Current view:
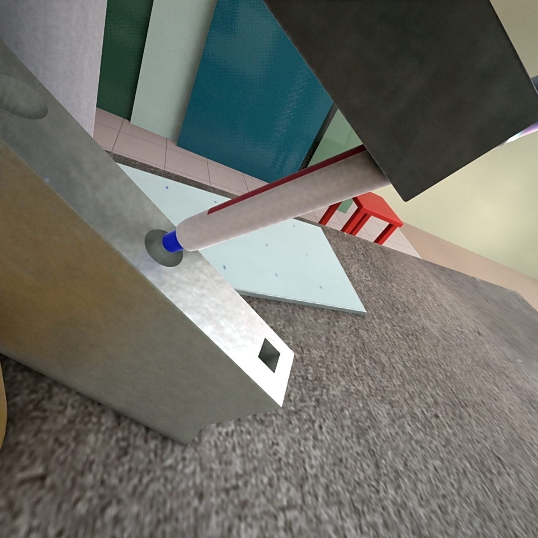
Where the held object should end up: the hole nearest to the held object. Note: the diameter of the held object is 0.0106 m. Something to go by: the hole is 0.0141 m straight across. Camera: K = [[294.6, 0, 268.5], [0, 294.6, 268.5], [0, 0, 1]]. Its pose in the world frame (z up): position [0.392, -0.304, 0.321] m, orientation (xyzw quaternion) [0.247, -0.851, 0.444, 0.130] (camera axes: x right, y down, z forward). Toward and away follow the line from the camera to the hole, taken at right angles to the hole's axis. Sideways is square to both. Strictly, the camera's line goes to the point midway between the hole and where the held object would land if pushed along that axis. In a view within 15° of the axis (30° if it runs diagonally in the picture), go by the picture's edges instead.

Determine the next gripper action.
Tilt the held object's rear end 13.6 deg up in the image, pivoting on its leading end. Move the held object 2 mm closer to the camera. Then guide it straight in.
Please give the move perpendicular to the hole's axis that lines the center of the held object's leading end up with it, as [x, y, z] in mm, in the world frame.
[-0.3, 1.6, -0.1]
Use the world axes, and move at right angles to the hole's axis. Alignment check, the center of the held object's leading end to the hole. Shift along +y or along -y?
+y
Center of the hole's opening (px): [164, 247]
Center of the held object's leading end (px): [168, 243]
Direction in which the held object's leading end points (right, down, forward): [-0.86, 0.23, 0.46]
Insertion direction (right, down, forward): [-0.74, 0.42, 0.52]
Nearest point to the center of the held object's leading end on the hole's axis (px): [166, 246]
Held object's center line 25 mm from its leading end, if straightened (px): [217, 203]
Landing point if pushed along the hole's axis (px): [167, 245]
